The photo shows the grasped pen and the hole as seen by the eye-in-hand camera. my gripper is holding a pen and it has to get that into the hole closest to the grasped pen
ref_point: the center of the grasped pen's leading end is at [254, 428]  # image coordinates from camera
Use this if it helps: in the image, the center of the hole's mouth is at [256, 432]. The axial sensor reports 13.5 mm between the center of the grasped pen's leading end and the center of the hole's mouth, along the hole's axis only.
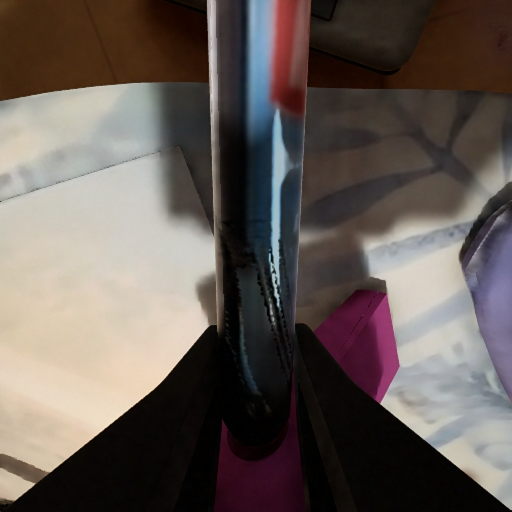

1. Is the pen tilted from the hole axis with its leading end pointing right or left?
left

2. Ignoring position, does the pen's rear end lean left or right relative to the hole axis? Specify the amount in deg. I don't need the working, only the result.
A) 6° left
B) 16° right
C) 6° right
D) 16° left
B

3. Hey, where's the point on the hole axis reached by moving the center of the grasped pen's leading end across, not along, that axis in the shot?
[243, 398]

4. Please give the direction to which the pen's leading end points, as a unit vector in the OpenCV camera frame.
[0.01, 0.95, 0.32]

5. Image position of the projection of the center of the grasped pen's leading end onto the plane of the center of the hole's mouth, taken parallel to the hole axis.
[268, 464]

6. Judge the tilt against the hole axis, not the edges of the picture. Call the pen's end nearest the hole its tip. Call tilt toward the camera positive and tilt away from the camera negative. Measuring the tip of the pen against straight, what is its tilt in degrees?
+3°

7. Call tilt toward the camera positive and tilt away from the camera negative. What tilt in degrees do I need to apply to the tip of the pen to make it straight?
-3°

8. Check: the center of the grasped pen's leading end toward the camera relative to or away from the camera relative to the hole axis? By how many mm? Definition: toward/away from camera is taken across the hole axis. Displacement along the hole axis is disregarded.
toward, 12 mm

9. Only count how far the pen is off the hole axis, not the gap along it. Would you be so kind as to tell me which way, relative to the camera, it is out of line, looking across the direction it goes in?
Toward the camera
